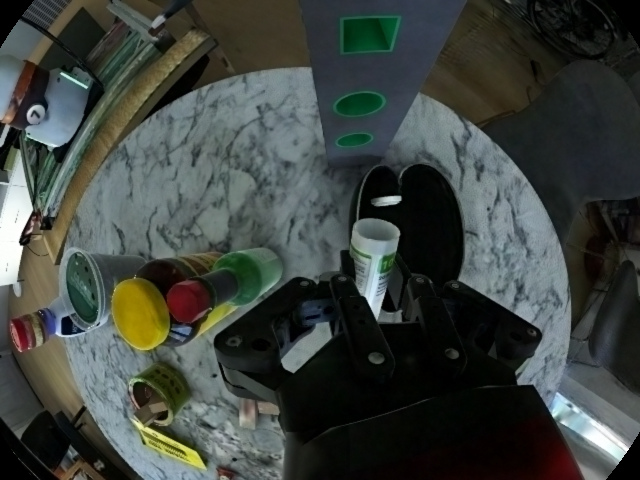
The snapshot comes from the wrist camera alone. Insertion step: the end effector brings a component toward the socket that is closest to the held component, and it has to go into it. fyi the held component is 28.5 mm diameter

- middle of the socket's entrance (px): (359, 105)
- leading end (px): (376, 228)
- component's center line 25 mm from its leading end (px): (370, 263)
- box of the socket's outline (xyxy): [336, 93, 382, 115]
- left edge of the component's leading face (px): (353, 226)
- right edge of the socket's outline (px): (382, 101)
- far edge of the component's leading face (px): (378, 219)
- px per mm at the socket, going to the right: 1.6
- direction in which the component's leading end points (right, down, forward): [0.05, -0.85, -0.52]
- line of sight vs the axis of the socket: 62°
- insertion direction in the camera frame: [-0.13, -0.99, -0.01]
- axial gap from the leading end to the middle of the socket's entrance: 80 mm
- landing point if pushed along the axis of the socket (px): (355, 106)
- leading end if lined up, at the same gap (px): (381, 228)
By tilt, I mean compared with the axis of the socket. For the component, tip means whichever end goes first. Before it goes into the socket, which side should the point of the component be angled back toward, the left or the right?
It should be angled back toward the left.
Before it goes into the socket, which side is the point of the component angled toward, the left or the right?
It's angled toward the right.
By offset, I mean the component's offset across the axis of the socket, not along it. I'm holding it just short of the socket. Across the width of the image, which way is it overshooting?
To the left.
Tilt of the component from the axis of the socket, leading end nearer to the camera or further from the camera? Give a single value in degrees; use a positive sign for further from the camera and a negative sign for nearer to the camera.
-28
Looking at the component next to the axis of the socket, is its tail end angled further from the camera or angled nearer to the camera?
further
